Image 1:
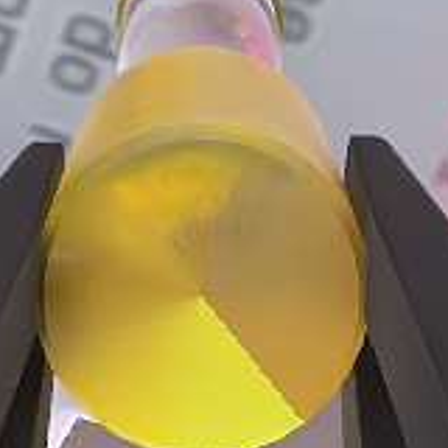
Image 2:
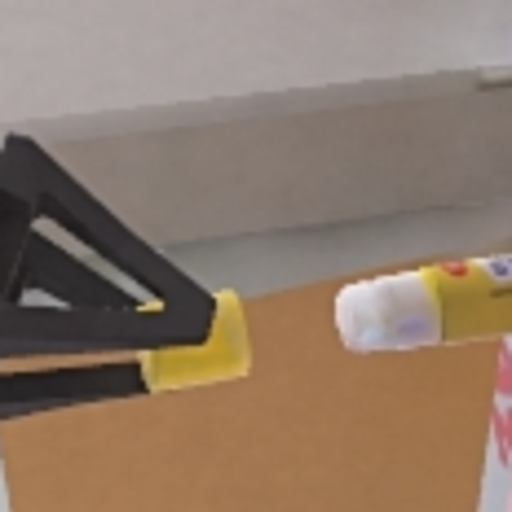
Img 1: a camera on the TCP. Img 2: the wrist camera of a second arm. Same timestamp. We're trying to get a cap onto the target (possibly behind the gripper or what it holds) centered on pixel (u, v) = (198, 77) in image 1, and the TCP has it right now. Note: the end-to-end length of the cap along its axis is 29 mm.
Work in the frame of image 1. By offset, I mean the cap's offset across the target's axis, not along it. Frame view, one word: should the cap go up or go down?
up

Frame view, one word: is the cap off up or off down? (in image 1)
down
